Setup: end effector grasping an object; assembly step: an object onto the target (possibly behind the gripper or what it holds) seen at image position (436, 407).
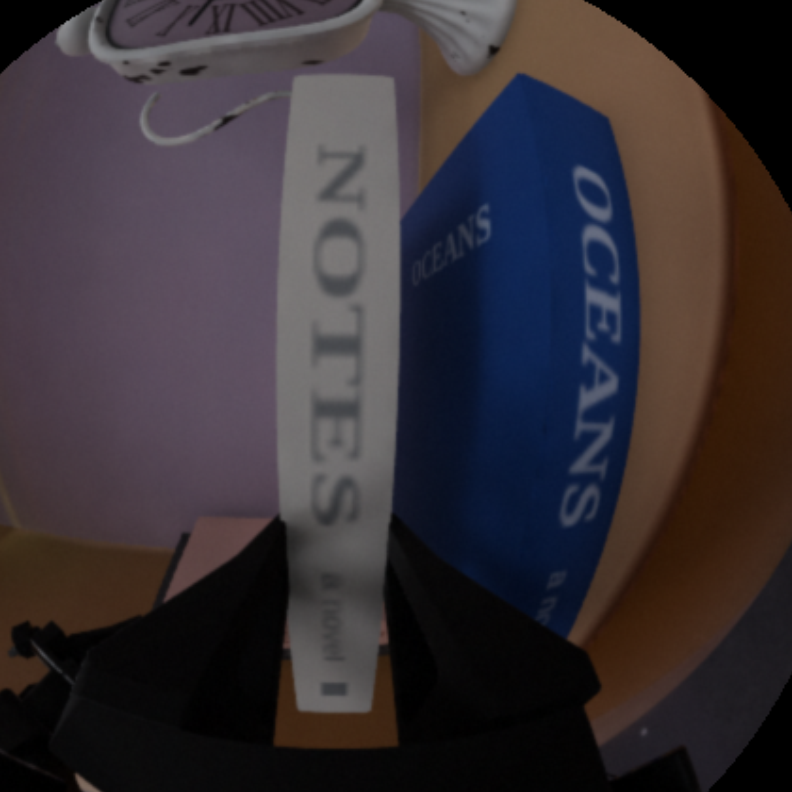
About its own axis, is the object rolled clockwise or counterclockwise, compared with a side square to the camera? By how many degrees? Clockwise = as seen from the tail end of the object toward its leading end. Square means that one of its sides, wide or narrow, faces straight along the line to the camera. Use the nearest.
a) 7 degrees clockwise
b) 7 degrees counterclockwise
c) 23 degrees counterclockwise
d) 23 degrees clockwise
a
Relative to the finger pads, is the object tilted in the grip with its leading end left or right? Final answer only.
Right
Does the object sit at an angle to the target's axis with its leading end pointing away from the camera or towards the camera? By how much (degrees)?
5 degrees towards
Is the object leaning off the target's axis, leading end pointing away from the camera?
No
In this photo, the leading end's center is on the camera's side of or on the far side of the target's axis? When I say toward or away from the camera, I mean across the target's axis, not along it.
Far side
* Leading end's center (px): [369, 405]
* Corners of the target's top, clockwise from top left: [518, 71], [455, 724], [384, 550], [399, 221]
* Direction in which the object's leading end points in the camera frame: [1.00, 0.02, 0.01]
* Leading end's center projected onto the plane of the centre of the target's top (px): [426, 407]
